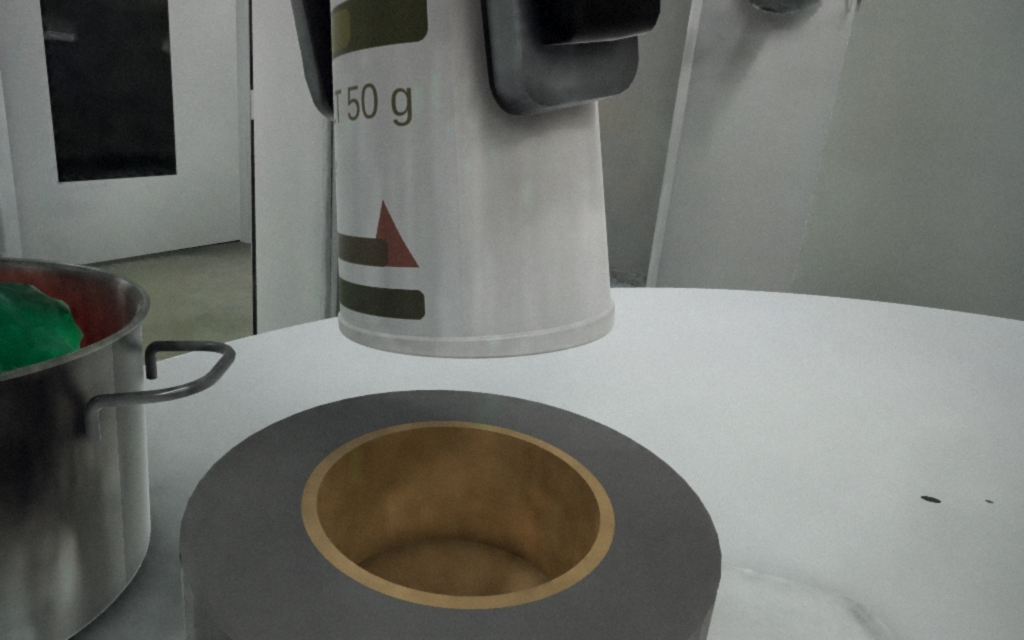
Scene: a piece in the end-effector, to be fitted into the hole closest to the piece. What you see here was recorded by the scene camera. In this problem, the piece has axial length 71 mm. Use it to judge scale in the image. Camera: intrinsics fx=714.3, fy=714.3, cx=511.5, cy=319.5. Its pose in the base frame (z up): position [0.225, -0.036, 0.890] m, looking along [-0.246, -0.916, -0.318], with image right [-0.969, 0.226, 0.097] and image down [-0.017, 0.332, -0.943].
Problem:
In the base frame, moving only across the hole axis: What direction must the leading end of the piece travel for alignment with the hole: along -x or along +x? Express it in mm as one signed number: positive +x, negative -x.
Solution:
0.5

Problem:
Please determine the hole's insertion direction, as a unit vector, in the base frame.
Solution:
[0.00, 0.00, -1.00]

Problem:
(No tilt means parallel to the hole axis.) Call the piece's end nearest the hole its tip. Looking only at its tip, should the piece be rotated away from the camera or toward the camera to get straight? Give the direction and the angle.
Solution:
Away from the camera, 6°

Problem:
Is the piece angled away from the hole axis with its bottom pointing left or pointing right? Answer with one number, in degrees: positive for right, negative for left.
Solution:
6

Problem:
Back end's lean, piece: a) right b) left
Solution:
b

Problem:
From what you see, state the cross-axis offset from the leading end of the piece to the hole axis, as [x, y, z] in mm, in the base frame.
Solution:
[0.5, 0.9, 0.0]

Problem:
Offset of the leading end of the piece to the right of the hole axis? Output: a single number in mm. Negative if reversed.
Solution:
0.3

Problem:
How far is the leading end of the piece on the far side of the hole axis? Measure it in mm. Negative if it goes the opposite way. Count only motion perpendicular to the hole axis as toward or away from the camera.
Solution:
1.0

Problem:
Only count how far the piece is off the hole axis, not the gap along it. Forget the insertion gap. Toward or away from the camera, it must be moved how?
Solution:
Toward the camera

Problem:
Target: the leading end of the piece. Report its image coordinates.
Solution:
(477, 320)

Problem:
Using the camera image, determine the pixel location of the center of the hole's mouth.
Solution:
(460, 495)

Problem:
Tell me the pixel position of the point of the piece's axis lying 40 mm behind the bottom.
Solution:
(472, 58)

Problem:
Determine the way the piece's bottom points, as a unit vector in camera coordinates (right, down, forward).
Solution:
[0.01, 0.98, 0.22]

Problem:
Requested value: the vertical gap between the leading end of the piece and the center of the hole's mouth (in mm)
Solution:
31.9 mm

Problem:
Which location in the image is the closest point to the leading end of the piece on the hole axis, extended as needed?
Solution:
(475, 322)

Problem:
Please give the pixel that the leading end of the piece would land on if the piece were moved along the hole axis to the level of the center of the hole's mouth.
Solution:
(462, 492)
